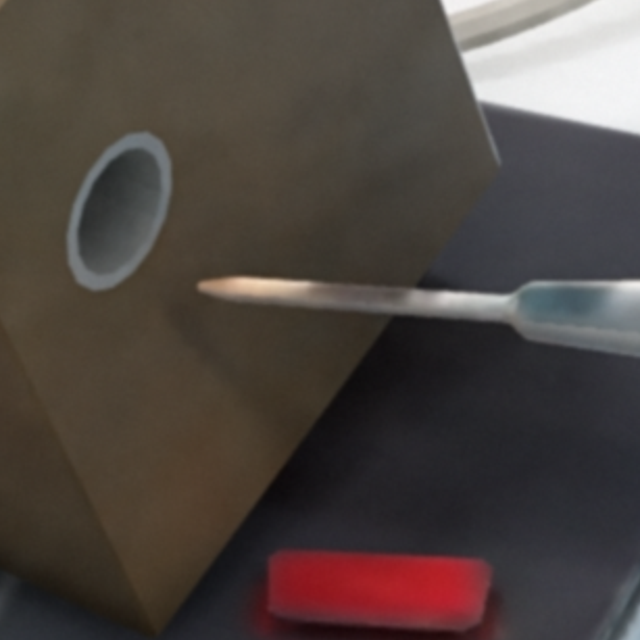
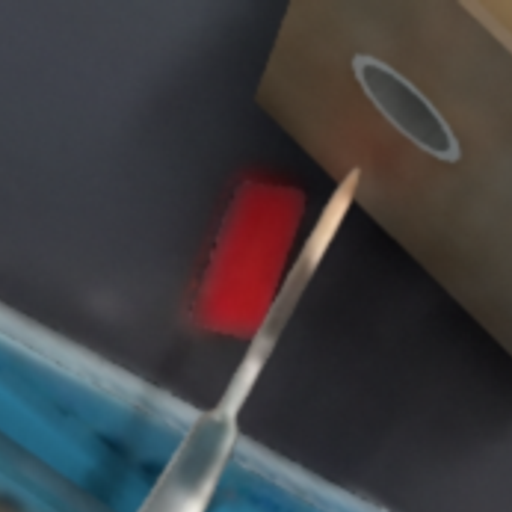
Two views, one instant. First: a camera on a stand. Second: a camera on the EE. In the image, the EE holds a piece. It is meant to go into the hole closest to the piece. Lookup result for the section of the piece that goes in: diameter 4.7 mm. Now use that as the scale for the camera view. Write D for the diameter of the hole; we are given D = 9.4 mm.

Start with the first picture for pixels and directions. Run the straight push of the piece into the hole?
Not yet. Tilt the piece's tail end 17° toward the bottom of the picture and 9° toward the viewer, pivoting on its leading end. Shift the piece 2.8 mm toward the top of the picture and 7.2 mm toward the viewer. Then guide it straight in.
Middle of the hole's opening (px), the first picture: (119,211)
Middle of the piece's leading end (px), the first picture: (198,286)
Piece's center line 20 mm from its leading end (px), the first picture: (463,305)
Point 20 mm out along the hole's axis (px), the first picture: (347,306)
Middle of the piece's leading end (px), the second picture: (358,168)
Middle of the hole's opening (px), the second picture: (405,108)
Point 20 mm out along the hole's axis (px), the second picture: (216,287)
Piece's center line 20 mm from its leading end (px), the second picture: (245,377)
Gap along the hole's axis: 4.0 mm
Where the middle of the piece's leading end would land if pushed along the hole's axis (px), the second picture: (394,133)
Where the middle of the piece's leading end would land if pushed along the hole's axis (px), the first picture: (154,268)
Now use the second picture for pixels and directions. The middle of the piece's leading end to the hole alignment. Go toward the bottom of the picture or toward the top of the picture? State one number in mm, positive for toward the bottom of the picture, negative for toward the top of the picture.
-0.9
